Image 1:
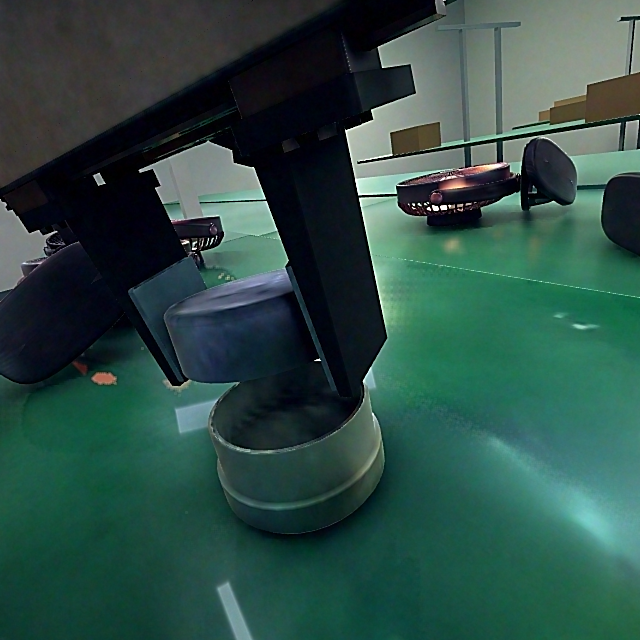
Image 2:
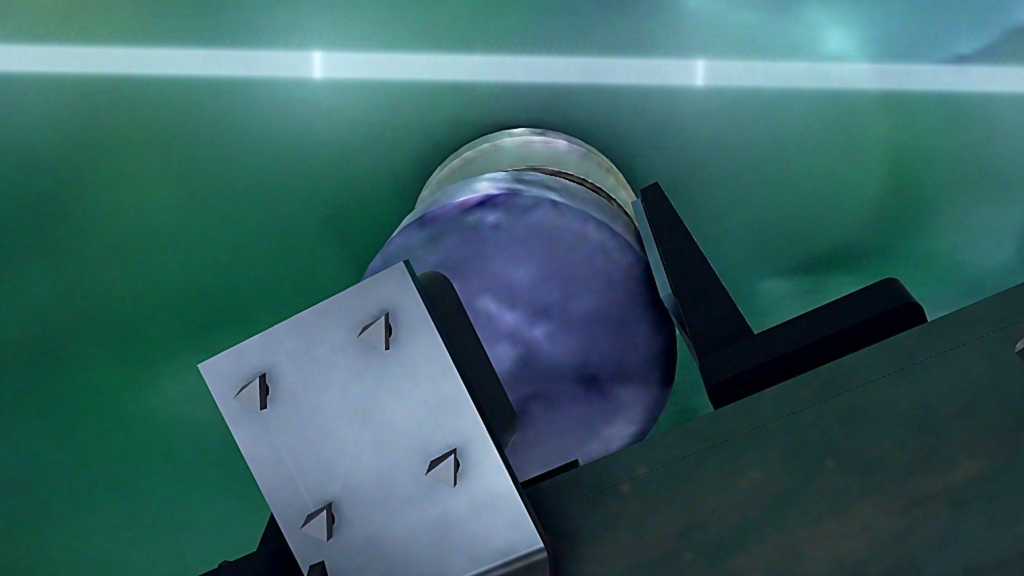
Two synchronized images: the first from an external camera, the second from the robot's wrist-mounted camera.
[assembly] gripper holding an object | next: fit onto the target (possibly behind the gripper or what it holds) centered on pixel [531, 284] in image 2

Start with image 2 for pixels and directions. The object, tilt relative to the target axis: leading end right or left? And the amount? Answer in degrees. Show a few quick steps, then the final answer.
Leading end at (517,318)
20 mm back along its center line: (509,358)
If it were straight, that would be at (520,360)
The difference has a component of 11.2 px left
At about 5.35 px/mm, that's 11.2 / 5.35 = 2.1 mm
Its tail end leans asin(2.1 / 20) = 6° that way, so its leading end points right
Answer: 6 degrees right
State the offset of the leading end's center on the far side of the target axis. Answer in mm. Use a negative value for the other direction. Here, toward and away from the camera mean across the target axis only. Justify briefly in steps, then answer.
Image 2: leading end at (517,318), target at (531,284)
Image 1: leading end at (271,341), target at (288,399)
Let g be the gap along the axis, d the offset away from image 2's camera, and s the offset to the right in image 2
s ≈ -3.8 mm
In image 2 it looks 6.5 mm out along the axis: 0.36 g + 0.93 d + 0.02 s = 6.5
In image 1 it looks 20.8 mm out along the axis: 0.85 g - 0.23 d - 0.47 s = 20.8
Solving: g = 22.0 mm, d = -1.4 mm
Answer: -1.4
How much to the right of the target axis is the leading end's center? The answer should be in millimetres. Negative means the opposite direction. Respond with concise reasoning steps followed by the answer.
Leading end at (517,318), target at (531,284)
Gap along the axis ≈ 21.9 mm
Pushed straight on, it lands at (514,280)
Its miss has a component of 16.2 px left
Scale that way ≈ 4.28 px/mm
Offset = 16.2 / 4.28 = 3.8 mm
Answer: -3.8
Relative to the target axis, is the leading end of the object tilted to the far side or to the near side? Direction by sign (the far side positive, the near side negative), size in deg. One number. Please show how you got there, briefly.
Leading end at (517,318)
20 mm back along its center line: (509,358)
If it were straight, that would be at (520,360)
The difference has a component of 3.1 px to the near side
At about 4.82 px/mm, that's 3.1 / 4.82 = 0.6 mm
Its tail end leans asin(0.6 / 20) = 2° that way, so its leading end points to the far side
Answer: 2
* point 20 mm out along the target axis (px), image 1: (275,350)
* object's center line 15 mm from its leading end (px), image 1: (260,300)
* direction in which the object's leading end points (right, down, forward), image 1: [0.22, 0.94, 0.27]
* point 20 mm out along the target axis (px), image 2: (535,318)
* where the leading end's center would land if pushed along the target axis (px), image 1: (285,393)
